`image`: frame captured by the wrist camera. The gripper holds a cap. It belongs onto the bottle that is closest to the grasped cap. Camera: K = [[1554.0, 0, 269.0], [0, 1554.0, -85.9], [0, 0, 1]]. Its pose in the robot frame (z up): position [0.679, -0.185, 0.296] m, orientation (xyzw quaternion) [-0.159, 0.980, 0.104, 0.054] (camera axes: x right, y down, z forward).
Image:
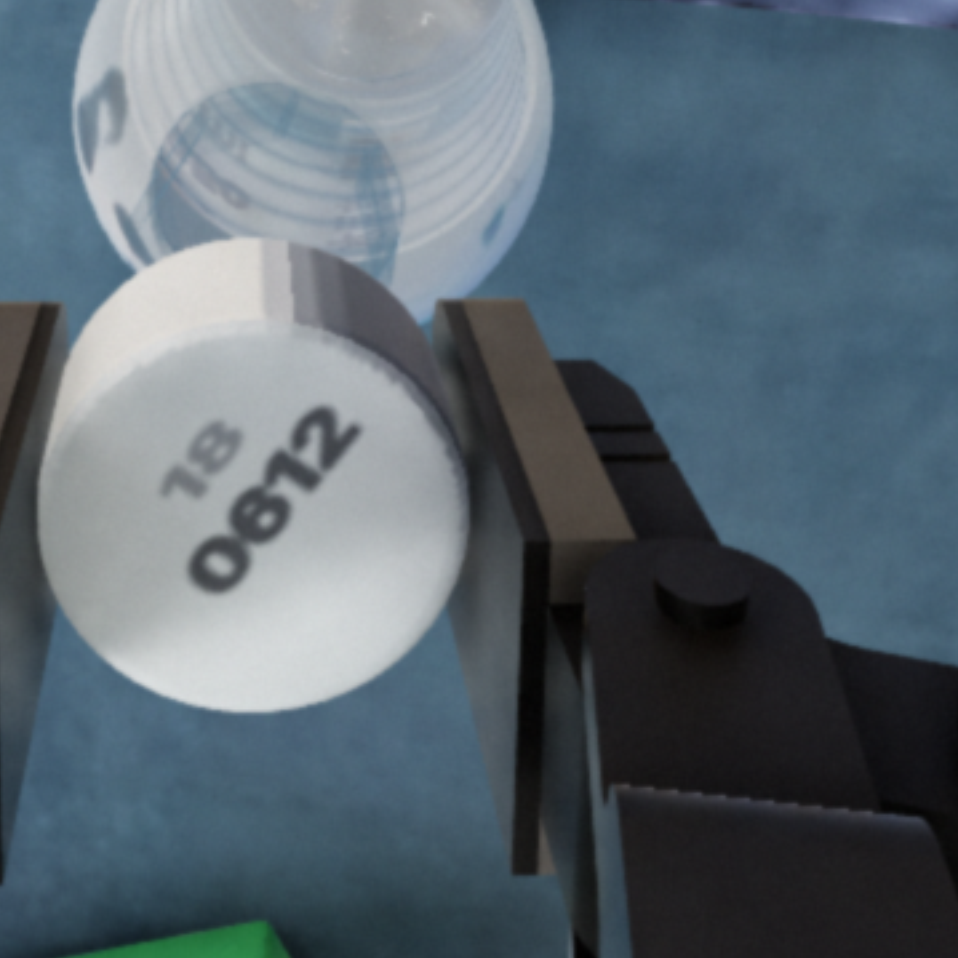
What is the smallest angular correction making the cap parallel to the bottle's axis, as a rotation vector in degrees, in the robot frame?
[-3, 9, 0]
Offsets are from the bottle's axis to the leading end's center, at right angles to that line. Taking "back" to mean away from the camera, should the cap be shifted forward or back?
forward
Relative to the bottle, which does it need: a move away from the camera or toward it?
toward
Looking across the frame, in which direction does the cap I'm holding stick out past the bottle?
To the right.
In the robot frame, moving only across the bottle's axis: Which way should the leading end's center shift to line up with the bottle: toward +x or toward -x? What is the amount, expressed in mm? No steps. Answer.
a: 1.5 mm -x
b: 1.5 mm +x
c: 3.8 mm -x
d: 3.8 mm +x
d
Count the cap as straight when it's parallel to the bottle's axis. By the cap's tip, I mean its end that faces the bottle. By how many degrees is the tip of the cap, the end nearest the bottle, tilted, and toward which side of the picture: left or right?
9° to the left
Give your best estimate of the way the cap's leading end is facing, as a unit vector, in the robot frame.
[0.15, 0.05, -0.99]
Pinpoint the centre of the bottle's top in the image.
(256, 257)
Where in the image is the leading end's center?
(251, 412)
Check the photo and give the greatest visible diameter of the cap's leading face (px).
384 px
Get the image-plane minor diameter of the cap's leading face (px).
351 px
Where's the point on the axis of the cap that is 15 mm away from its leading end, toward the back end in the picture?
(254, 520)
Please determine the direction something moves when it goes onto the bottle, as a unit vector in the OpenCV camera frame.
[0.14, -0.19, 0.97]
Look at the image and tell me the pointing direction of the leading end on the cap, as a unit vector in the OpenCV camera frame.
[-0.02, -0.19, 0.98]
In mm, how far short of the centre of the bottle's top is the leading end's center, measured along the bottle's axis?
21.4 mm
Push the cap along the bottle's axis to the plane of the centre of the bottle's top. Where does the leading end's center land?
(286, 297)
